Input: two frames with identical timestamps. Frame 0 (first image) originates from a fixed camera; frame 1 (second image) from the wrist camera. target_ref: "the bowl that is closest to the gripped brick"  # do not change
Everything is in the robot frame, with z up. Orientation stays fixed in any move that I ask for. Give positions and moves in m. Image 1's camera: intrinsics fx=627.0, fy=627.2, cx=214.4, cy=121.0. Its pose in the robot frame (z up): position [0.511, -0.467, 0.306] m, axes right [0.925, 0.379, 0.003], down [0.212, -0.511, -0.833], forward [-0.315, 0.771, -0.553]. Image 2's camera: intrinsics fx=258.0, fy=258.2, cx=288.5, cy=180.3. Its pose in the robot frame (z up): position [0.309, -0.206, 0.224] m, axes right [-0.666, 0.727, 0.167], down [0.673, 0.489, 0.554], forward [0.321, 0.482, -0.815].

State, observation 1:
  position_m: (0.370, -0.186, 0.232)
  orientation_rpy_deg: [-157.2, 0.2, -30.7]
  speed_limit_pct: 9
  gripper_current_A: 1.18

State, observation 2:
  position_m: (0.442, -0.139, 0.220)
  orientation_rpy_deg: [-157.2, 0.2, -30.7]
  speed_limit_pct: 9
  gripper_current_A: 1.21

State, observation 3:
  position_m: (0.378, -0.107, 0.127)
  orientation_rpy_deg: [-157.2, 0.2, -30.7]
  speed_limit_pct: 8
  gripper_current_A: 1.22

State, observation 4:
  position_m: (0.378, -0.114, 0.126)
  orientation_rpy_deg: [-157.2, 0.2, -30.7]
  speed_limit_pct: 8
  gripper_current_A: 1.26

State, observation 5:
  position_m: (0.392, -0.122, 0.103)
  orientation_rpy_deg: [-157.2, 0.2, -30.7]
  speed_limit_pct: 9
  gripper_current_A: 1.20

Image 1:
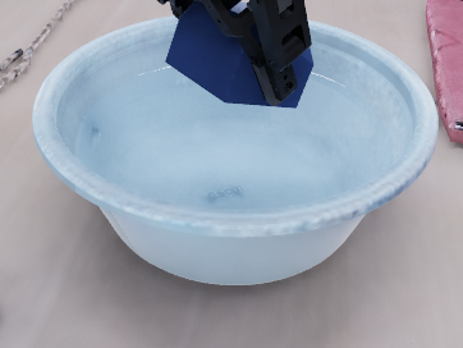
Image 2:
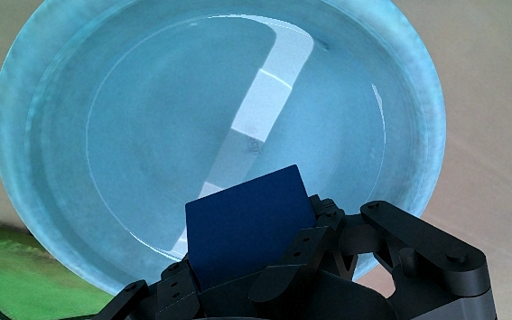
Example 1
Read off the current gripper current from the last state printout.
1.20 A
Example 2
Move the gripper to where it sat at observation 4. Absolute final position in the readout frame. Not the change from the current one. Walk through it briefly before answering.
Now at (0.392, -0.122, 0.103)
Move by (-0.014, 0.008, 0.023)
x: 0.392 - 0.014 = 0.378
y: -0.122 + 0.008 = -0.114
z: 0.103 + 0.023 = 0.126
Answer: (0.378, -0.114, 0.126)
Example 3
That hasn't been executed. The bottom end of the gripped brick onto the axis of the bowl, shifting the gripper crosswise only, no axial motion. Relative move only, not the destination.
(0.003, 0.000, 0.000)
